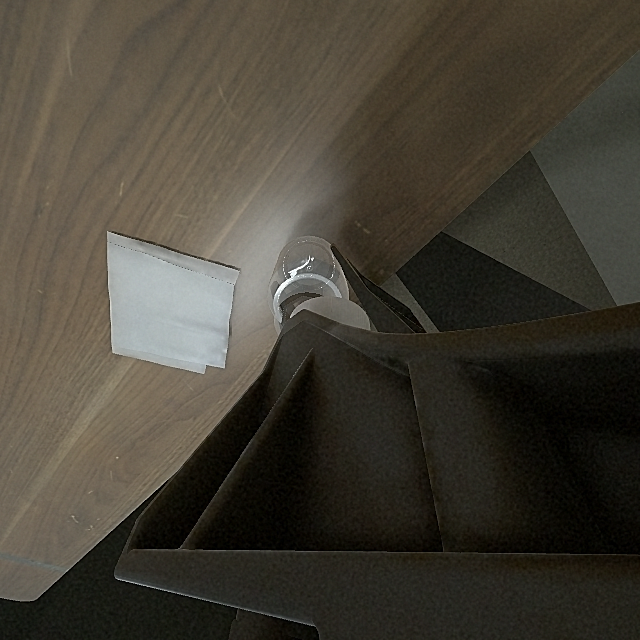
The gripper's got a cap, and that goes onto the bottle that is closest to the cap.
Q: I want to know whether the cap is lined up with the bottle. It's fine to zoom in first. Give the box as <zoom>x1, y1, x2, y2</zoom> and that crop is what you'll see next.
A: <zoom>250, 230, 400, 380</zoom>
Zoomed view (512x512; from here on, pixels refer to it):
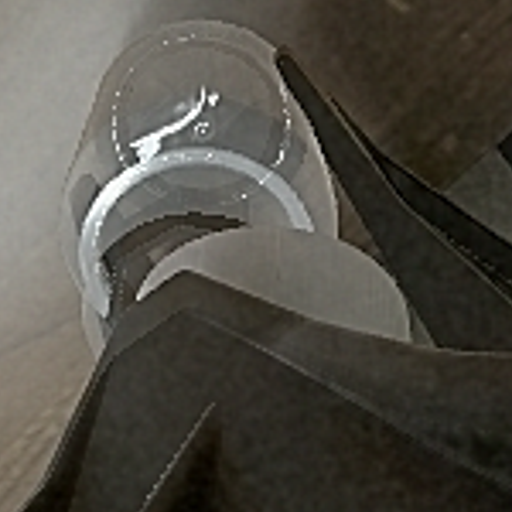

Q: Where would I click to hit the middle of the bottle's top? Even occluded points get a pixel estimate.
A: (196, 306)

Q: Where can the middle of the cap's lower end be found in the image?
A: (270, 330)

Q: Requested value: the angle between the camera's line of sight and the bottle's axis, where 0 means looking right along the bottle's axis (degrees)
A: 30

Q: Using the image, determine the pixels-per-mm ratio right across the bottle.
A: 7.1

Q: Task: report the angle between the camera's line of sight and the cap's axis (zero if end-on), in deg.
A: 46

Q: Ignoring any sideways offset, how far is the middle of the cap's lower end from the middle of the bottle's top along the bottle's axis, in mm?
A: 7.1 mm

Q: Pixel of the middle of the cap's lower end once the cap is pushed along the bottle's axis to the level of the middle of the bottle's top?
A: (267, 303)

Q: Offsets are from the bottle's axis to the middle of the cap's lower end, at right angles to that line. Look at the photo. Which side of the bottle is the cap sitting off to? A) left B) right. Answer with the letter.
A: B

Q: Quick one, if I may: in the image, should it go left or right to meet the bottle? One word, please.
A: left

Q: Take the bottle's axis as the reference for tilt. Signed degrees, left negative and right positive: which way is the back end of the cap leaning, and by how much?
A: -5°

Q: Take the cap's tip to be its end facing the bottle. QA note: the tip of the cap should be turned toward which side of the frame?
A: Left

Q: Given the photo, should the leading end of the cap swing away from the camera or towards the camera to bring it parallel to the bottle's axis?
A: away

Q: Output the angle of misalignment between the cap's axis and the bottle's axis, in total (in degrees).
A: 15
